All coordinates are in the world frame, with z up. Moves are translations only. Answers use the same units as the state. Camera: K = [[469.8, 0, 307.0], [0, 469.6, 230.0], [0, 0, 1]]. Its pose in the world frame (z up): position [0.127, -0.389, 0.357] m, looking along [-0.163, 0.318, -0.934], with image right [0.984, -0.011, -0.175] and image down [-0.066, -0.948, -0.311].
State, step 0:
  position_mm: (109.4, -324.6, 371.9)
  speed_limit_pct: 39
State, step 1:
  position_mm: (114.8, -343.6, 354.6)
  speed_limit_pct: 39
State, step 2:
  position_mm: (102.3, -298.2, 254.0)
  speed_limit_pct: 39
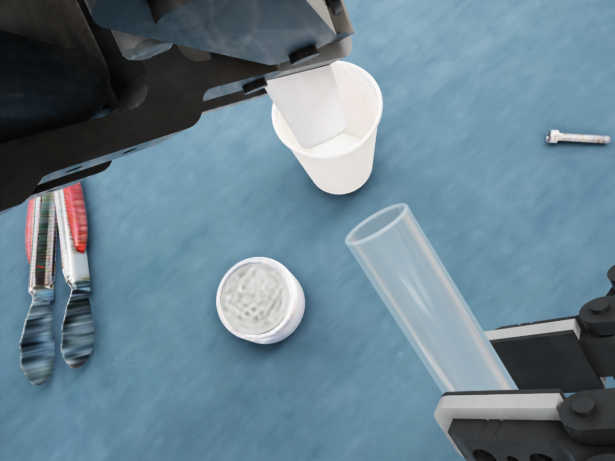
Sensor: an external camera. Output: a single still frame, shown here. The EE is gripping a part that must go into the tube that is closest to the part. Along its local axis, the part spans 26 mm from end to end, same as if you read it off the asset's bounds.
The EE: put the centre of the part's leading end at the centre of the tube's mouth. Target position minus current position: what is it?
(12.5, -23.6, -10.1)
